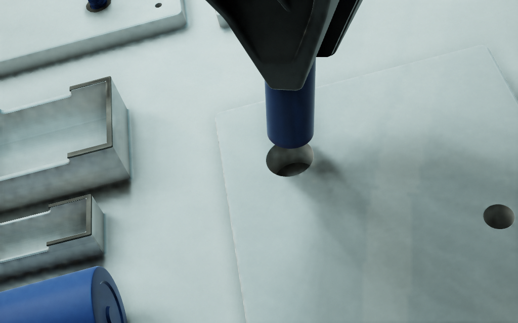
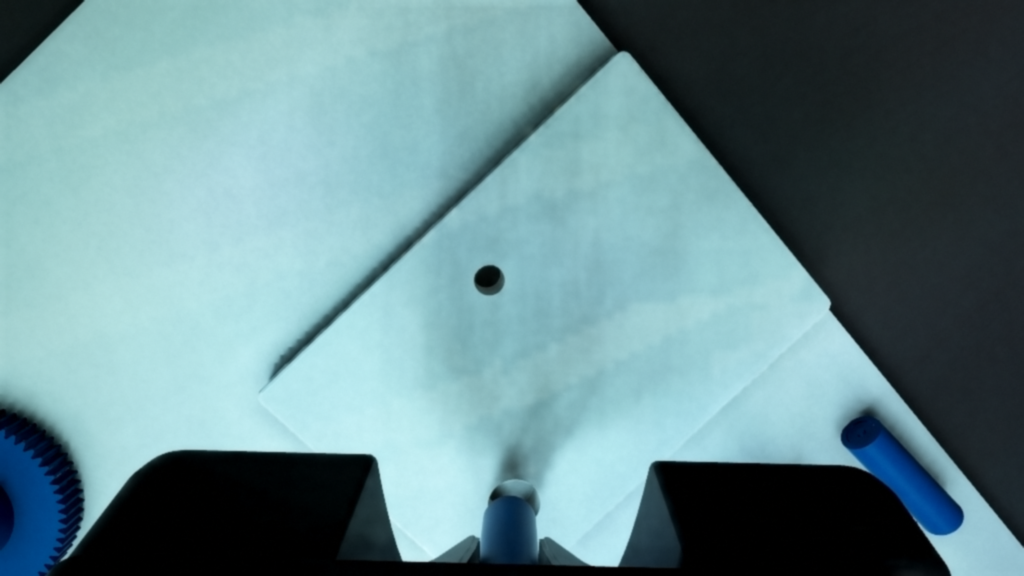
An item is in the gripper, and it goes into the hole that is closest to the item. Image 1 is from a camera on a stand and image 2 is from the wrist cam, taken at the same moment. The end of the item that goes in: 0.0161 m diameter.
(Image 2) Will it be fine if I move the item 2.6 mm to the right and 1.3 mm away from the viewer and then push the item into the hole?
Not yet. Tilt the item's tail end 5 deg to the right and 8 deg away from the viewer, pivoting on its leading end. Then make that move, and slide it straight in.
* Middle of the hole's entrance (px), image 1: (289, 157)
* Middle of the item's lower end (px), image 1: (290, 132)
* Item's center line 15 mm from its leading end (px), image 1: (290, 100)
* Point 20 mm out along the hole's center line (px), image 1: (279, 119)
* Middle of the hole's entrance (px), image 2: (514, 504)
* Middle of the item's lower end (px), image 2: (509, 521)
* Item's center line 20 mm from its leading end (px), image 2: (508, 552)
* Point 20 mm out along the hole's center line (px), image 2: (522, 539)
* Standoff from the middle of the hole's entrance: 11.1 mm
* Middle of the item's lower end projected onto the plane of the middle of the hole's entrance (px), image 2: (505, 502)
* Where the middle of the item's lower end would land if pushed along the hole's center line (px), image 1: (295, 152)
